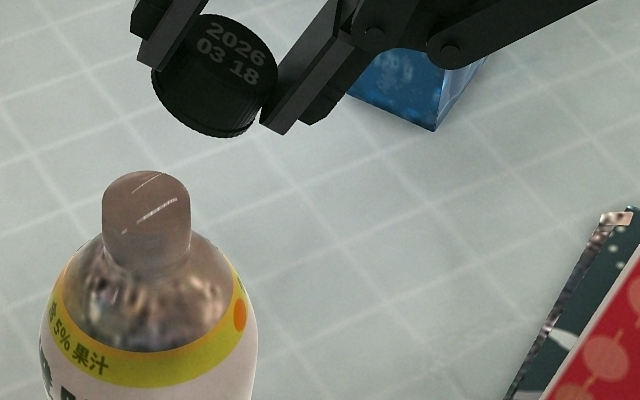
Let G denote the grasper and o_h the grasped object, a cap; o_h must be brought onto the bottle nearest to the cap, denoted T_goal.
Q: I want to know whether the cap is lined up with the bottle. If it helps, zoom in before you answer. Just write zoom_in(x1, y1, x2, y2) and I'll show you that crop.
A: zoom_in(0, 0, 360, 360)
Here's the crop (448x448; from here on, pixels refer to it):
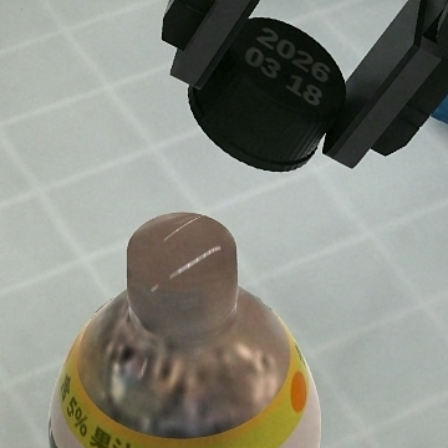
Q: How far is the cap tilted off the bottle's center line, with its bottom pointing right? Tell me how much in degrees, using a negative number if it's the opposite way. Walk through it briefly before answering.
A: Bottom at (251, 117)
10 mm back along its center line: (273, 86)
If it were straight, that would be at (251, 82)
The difference has a component of 22.1 px right
At about 4.79 px/mm, that's 22.1 / 4.79 = 4.6 mm
Its rear end leans asin(4.6 / 10) = 27° that way, so its bottom points left
Answer: -27
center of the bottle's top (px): (181, 251)
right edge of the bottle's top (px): (237, 250)
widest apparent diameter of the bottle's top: 111 px
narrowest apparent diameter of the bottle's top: 80 px
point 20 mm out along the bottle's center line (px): (179, 189)
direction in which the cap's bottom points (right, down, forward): [-0.51, 0.61, 0.61]
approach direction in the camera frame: [-0.05, 0.68, 0.73]
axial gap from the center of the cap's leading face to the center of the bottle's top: 41.4 mm
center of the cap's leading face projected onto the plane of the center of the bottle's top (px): (251, 250)
